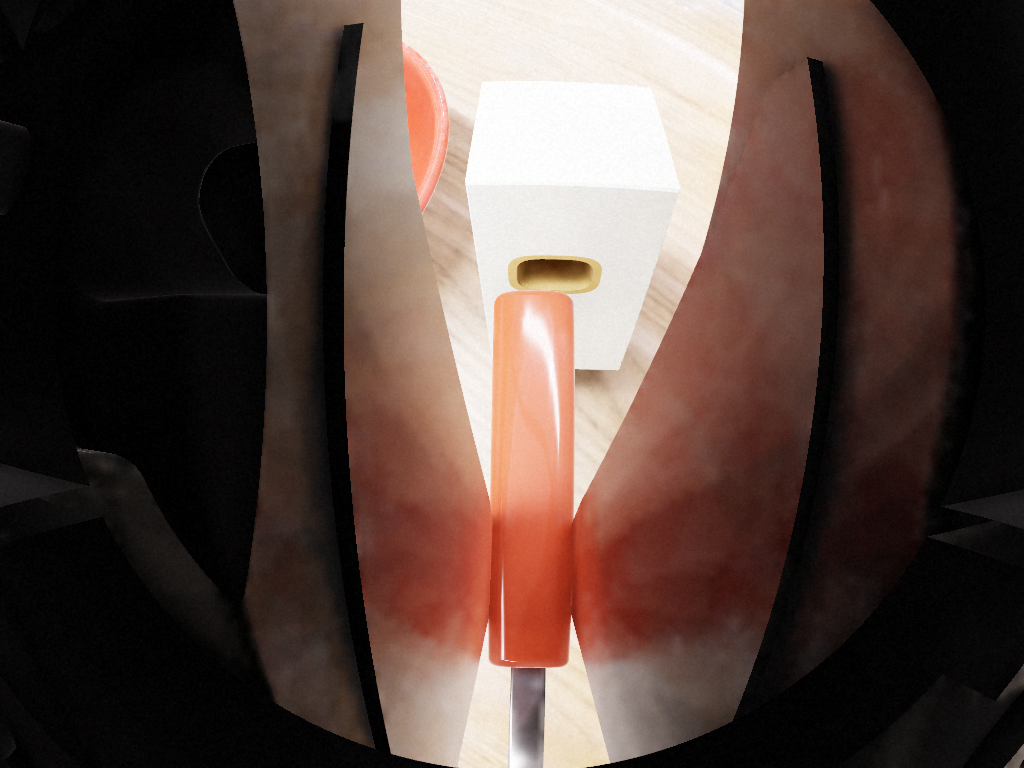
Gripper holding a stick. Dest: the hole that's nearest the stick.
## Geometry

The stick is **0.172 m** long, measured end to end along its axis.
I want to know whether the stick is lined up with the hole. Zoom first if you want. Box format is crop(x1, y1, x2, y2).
crop(340, 150, 740, 550)
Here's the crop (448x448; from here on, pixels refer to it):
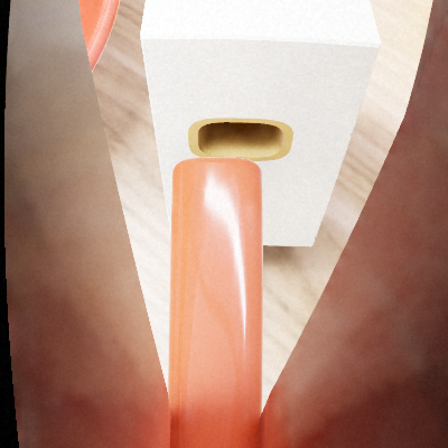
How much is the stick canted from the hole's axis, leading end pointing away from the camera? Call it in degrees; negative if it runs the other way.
5
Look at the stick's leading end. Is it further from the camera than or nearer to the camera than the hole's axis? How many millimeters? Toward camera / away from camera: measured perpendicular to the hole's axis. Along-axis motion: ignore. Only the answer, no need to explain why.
3.8 mm nearer
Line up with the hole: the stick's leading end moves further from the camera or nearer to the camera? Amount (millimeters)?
3.8 mm further
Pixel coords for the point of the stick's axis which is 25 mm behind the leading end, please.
(216, 262)
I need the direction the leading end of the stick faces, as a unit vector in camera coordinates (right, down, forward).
[0.03, -0.87, 0.49]
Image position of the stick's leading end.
(217, 167)
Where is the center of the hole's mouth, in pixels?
(240, 140)
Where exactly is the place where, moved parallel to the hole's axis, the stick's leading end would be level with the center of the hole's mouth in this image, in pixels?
(218, 130)
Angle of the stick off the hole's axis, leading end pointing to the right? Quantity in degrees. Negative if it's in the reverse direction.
-1
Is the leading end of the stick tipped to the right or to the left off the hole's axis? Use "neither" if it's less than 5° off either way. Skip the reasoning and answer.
neither
